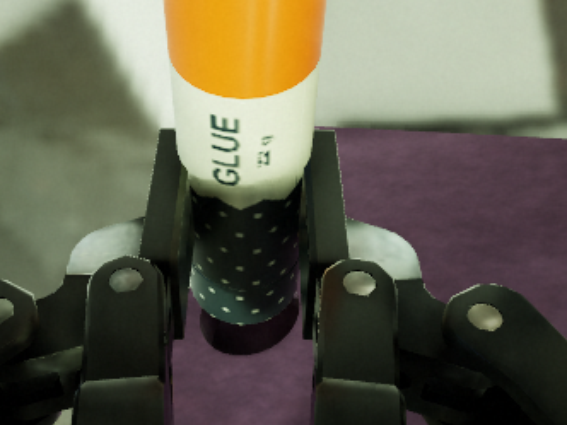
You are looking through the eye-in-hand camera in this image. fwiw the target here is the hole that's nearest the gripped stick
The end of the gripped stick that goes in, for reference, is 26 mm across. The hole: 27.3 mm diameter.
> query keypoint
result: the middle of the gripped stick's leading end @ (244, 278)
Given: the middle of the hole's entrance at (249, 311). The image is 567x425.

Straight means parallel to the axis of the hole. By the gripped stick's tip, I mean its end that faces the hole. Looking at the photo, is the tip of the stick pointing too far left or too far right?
It's pointing too far left.
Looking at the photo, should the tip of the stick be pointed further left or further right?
It should be pointed further right.
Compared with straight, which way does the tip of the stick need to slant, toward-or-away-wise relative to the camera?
Toward the camera
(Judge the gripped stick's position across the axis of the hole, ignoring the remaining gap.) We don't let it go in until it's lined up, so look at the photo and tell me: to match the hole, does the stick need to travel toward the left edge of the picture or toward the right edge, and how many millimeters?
Toward the left edge, 2.1 mm
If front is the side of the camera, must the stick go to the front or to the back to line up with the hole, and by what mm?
To the back, 7.2 mm.
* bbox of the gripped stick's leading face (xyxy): [190, 235, 298, 326]
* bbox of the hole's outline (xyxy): [199, 271, 299, 355]
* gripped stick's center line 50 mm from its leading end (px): (241, 136)
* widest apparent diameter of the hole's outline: 103 px
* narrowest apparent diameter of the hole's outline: 79 px
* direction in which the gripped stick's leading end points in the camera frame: [0.01, 0.62, 0.78]
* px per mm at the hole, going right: 3.8
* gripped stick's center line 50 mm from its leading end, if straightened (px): (180, 122)
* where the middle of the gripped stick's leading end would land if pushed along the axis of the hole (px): (264, 328)
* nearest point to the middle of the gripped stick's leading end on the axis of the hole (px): (228, 261)
